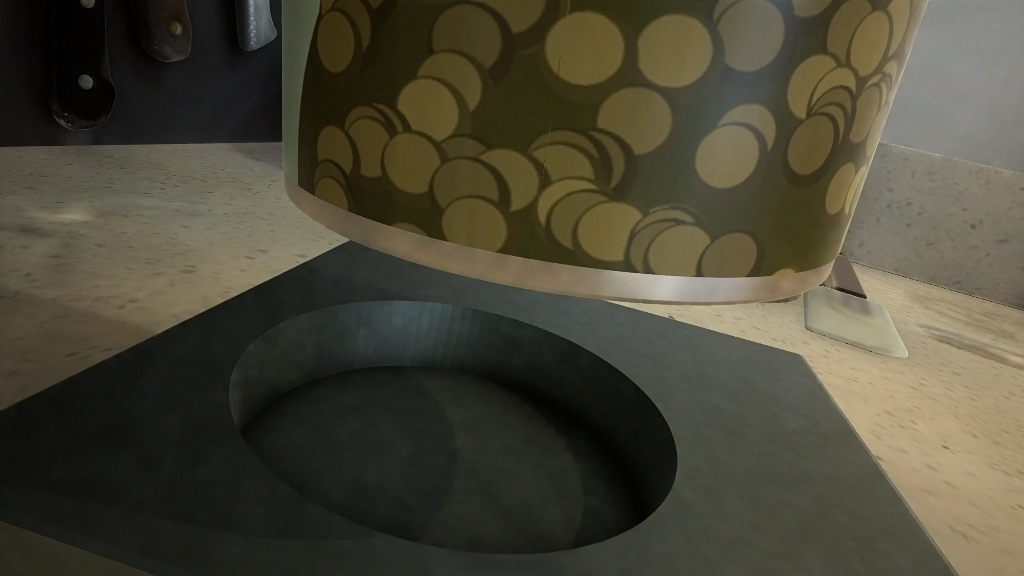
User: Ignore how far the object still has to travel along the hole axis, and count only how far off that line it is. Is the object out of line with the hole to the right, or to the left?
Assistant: right

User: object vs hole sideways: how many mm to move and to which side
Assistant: 7 mm, left

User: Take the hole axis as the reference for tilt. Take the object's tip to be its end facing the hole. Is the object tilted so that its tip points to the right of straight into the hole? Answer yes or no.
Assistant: yes

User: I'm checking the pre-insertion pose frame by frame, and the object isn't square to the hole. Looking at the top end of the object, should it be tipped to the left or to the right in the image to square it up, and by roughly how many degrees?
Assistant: To the right, about 5°

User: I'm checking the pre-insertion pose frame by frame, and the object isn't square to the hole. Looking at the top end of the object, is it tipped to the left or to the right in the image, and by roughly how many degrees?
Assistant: To the left, about 5°

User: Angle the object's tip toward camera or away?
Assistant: toward

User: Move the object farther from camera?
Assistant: Yes

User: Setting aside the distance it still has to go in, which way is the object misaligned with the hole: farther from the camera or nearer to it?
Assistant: Nearer

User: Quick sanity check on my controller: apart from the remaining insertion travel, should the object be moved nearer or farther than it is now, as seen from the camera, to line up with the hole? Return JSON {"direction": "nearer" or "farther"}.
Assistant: {"direction": "farther"}
